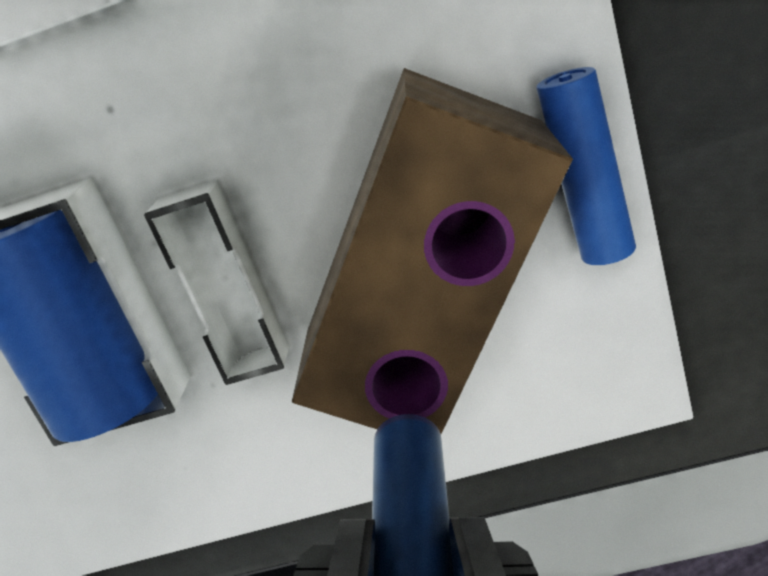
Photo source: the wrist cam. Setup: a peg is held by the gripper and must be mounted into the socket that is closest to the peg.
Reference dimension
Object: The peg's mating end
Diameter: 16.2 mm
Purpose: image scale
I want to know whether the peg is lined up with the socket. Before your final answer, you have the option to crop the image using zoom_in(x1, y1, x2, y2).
zoom_in(260, 226, 610, 576)
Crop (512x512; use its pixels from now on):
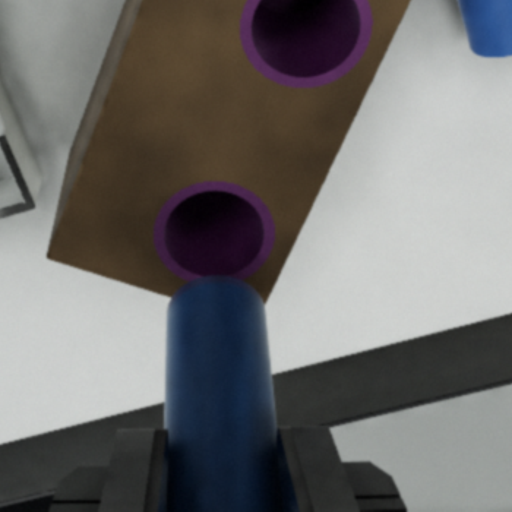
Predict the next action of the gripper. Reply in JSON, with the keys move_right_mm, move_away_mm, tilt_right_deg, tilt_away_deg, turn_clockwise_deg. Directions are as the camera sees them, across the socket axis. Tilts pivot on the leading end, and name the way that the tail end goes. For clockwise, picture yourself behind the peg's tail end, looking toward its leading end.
{"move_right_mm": 0.1, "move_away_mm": -7.5, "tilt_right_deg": -1, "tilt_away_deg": -4, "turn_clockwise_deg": 0}
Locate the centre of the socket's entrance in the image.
[214, 234]
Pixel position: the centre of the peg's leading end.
[215, 312]
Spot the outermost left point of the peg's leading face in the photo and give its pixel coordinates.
[166, 314]
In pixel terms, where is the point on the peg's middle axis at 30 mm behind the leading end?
[221, 453]
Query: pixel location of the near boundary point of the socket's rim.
[212, 190]
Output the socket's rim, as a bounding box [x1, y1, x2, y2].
[164, 191, 264, 276]
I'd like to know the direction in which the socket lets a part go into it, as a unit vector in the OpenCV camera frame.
[0.01, -0.41, 0.91]
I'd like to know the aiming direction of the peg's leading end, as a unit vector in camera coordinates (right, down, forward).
[0.00, -0.47, 0.88]
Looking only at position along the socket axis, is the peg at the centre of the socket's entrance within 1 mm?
No
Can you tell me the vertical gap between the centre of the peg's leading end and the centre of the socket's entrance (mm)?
11.7 mm
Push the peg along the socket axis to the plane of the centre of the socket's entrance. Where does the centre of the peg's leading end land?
[214, 272]
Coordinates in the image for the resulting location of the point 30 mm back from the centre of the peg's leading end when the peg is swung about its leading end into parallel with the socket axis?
[219, 441]
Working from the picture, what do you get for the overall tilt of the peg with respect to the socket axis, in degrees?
4°
